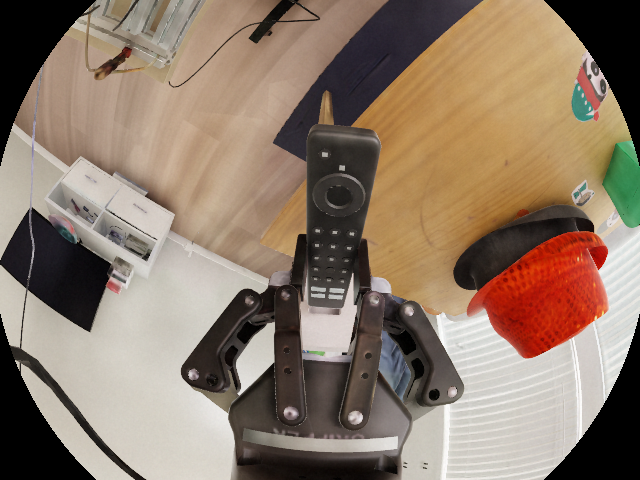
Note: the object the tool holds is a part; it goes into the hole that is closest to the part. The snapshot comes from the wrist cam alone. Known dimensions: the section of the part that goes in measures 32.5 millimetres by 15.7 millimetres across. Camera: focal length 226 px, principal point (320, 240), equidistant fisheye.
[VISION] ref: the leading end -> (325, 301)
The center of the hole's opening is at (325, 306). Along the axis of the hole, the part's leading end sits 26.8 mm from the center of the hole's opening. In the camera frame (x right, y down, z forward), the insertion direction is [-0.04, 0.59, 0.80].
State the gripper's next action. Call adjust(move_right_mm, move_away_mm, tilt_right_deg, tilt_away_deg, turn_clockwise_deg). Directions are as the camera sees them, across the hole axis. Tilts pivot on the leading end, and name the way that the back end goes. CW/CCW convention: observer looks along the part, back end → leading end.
adjust(0.1, 4.5, 1, -7, -1)
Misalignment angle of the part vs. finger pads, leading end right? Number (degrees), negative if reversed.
-1
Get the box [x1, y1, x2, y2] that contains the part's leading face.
[308, 293, 342, 309]
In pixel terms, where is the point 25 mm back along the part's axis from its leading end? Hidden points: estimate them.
(327, 286)
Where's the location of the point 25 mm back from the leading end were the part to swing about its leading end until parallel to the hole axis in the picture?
(327, 290)
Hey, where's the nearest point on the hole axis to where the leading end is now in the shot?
(326, 297)
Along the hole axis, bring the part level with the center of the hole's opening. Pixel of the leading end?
(324, 310)
